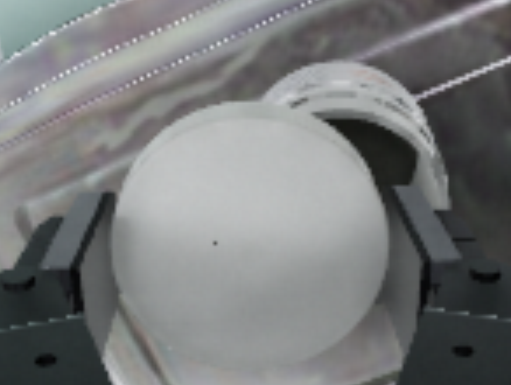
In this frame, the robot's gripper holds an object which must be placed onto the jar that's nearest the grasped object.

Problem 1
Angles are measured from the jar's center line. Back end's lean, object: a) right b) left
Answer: a
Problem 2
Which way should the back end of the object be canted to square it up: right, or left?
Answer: It should be canted left.
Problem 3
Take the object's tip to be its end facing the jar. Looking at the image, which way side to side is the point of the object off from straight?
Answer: Left
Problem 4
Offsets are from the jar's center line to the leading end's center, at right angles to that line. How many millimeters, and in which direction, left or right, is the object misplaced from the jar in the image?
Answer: 18.5 mm, left
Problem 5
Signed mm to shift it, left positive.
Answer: -18.5 mm
